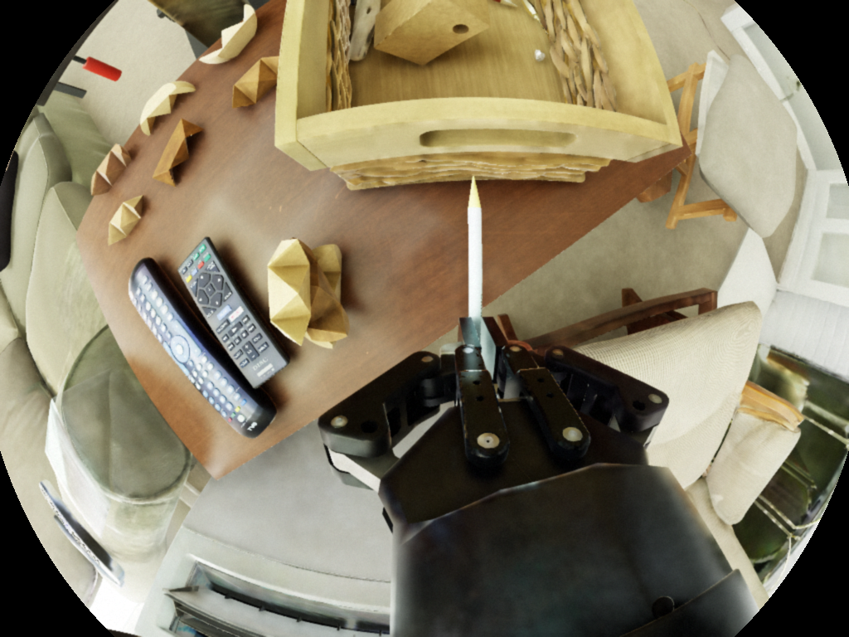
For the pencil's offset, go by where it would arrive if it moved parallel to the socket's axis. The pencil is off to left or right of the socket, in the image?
Right
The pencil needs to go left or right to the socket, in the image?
Left
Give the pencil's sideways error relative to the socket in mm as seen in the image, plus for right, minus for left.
+1.8 mm
